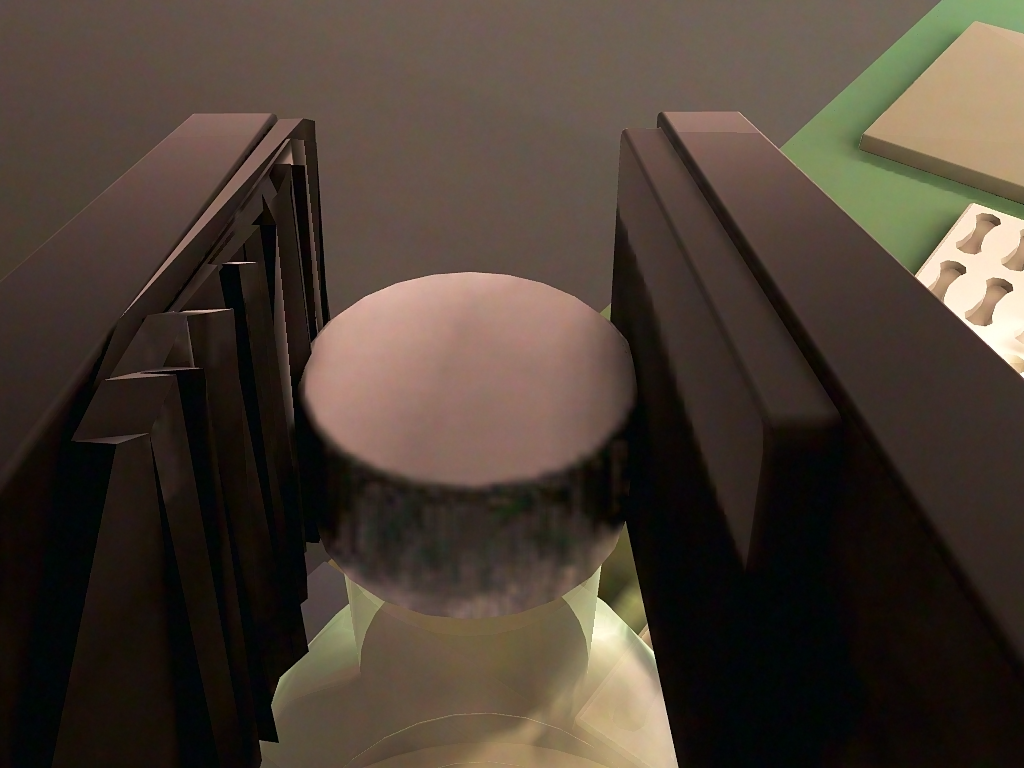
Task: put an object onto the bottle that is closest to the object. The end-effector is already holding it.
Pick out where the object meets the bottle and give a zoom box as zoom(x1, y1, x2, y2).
zoom(170, 200, 730, 760)
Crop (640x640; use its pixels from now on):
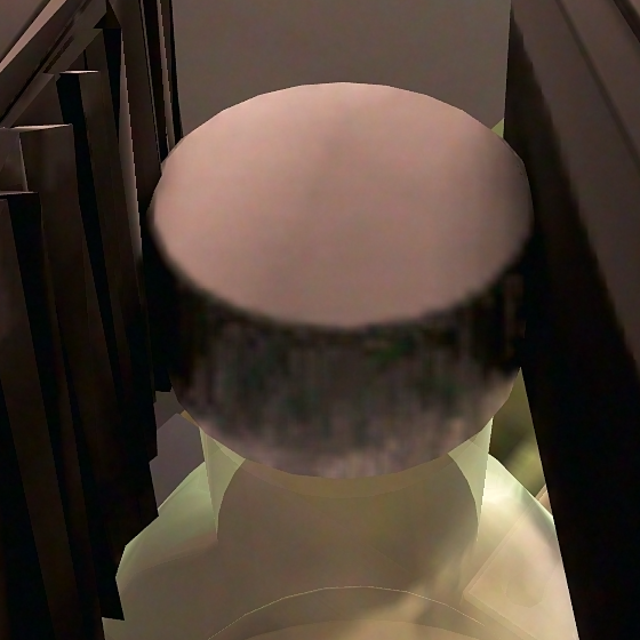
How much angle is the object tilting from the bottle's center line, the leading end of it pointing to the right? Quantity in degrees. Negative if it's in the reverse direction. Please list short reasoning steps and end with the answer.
Leading end at [344, 340]
10 mm back along its center line: [343, 234]
If it were straight, that would be at [342, 239]
The difference has a component of 1.2 px to the right
At about 15.51 px/mm, that's 1.2 / 15.51 = 0.1 mm
Its upper end leans asin(0.1 / 10) = 1° that way, so its leading end points to the left
So: -1
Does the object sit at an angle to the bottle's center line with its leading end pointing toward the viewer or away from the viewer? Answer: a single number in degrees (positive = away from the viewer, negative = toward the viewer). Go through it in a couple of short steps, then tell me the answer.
Leading end at [344, 340]
10 mm back along its center line: [343, 234]
If it were straight, that would be at [342, 239]
The difference has a component of 4.6 px away from the viewer
At about 10.87 px/mm, that's 4.6 / 10.87 = 0.4 mm
Its upper end leans asin(0.4 / 10) = 2° that way, so its leading end points toward the viewer
So: -2
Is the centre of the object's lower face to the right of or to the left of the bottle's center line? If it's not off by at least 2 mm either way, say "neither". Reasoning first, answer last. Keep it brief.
Leading end at [344, 340], bottle at [345, 366]
Gap along the axis ≈ 3.1 mm
Pushed straight on, it lands at [344, 368]
Its miss has a component of 0.9 px to the left
Scale that way ≈ 13.84 px/mm
Offset = 0.9 / 13.84 = 0.1 mm
So: neither
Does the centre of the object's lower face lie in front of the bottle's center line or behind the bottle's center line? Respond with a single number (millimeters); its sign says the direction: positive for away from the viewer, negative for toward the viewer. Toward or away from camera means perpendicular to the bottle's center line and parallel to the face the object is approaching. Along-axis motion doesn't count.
-0.2
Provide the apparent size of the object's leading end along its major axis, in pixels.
357 px
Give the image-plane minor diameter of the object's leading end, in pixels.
265 px
